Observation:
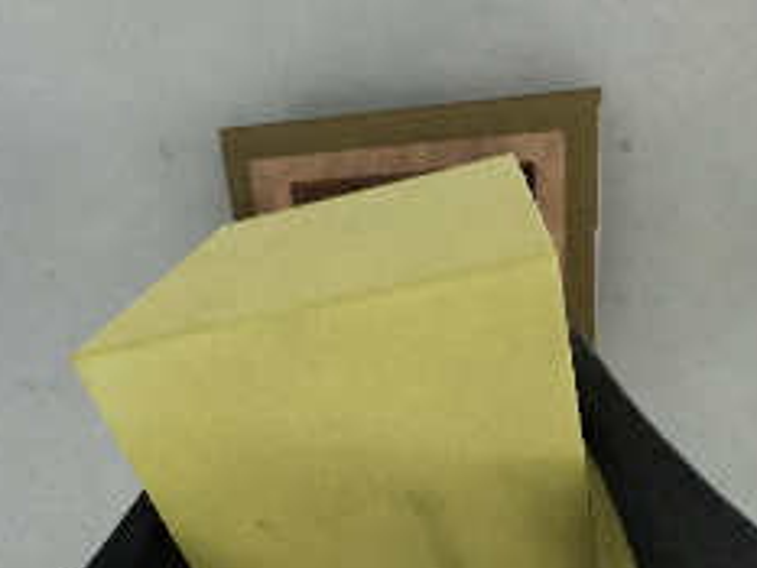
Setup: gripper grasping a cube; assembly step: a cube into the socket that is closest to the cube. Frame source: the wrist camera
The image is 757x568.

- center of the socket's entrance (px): (410, 302)
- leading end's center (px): (398, 325)
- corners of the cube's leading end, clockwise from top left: (221, 225), (514, 151), (554, 414), (313, 454)
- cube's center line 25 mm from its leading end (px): (387, 383)
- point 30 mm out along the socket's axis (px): (388, 335)

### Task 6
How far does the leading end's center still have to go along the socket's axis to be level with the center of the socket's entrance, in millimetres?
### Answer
Unclear from this far: probably 10 to 26 mm. A closer look would settle it.
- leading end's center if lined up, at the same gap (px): (398, 320)
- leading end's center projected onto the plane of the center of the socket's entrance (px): (410, 307)

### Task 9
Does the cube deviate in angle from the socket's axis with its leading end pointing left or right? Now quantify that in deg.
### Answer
4.9 degrees left

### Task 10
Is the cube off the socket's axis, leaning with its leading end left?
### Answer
yes

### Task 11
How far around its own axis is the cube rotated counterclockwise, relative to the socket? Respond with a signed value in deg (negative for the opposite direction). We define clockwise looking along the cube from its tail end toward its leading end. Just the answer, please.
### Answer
8.5

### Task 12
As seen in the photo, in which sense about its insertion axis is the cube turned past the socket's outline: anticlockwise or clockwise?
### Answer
anticlockwise

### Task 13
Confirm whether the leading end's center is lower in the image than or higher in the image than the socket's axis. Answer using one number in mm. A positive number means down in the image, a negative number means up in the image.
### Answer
1

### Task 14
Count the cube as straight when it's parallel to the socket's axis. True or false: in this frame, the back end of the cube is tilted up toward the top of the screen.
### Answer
False

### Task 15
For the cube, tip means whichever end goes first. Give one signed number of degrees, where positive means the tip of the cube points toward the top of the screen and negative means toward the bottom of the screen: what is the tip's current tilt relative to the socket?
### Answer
10.3
